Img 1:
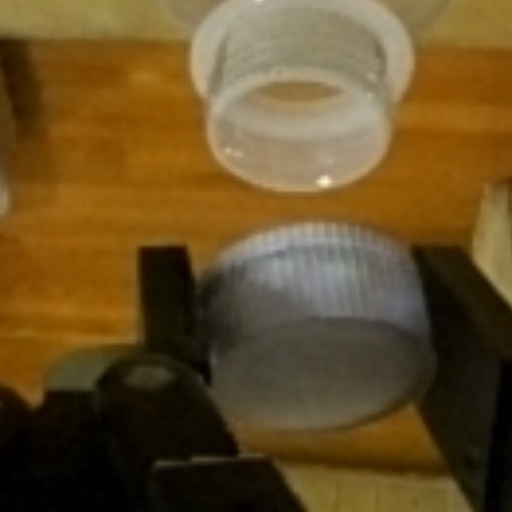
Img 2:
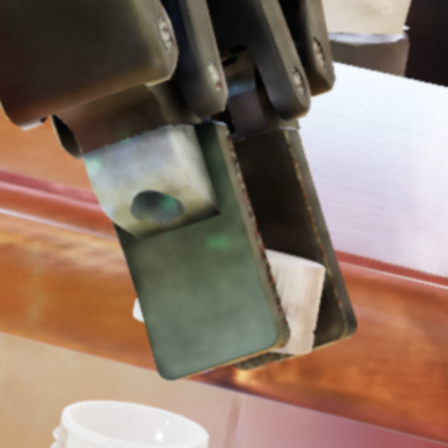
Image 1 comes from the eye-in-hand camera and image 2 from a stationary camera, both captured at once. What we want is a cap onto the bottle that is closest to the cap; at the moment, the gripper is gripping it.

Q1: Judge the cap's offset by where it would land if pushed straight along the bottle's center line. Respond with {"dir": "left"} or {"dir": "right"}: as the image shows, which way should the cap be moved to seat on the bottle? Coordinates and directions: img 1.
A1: {"dir": "left"}
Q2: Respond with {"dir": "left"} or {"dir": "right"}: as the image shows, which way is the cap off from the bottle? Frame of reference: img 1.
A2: {"dir": "right"}
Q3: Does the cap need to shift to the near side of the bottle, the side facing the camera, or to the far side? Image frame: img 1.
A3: near
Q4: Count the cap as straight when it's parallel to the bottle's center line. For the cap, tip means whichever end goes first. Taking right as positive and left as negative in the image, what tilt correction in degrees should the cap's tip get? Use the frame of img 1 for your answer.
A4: 9°
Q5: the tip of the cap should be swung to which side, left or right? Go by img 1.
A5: right
